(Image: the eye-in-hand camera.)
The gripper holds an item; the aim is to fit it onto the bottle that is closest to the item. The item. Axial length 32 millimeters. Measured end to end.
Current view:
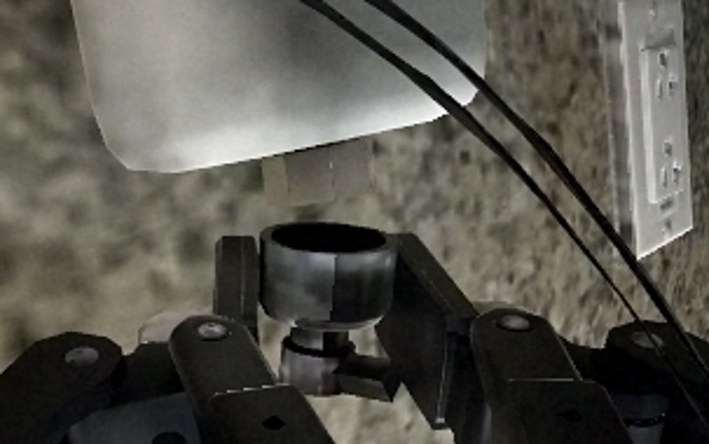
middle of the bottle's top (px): (322, 196)
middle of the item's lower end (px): (328, 234)
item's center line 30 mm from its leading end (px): (314, 380)
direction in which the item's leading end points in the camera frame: [0.04, -0.93, -0.36]
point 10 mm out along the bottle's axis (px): (330, 251)
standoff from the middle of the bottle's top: 7.6 mm
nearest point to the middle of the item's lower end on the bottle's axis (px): (328, 238)
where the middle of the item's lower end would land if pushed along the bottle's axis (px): (322, 193)
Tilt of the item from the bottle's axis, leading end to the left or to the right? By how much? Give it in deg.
right, 12.5 deg
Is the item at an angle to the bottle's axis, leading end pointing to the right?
yes
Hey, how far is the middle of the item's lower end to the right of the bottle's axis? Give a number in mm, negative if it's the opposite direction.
+0.1
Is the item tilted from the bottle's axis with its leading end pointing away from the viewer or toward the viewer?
toward
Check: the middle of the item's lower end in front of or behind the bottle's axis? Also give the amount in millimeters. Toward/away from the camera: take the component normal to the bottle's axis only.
Unclear from this view: probably between 8.0 mm in front and 8.0 mm behind. I'd look again from closer, or from another side.
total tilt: 14.4 deg
